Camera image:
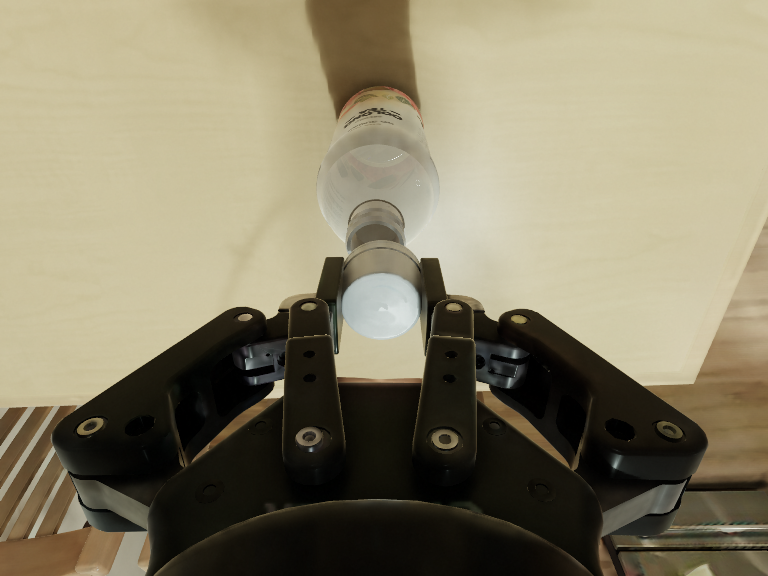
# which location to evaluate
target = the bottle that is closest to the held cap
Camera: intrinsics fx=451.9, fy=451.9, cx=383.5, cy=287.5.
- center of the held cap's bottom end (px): (381, 276)
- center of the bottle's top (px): (375, 246)
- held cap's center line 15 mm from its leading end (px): (381, 296)
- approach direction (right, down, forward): [0.01, -0.55, 0.84]
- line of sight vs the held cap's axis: 29°
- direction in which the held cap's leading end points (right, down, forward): [0.01, -0.51, 0.86]
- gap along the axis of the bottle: 19.6 mm
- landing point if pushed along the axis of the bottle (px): (382, 253)
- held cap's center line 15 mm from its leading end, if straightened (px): (381, 297)
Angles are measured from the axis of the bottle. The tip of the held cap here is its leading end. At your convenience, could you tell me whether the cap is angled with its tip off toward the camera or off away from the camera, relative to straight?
Away
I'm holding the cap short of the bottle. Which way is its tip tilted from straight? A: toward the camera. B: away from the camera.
B
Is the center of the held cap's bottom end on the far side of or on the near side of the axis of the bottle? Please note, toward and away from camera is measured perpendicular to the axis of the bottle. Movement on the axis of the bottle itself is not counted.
far side
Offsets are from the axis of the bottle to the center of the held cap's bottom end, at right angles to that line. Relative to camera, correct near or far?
Near
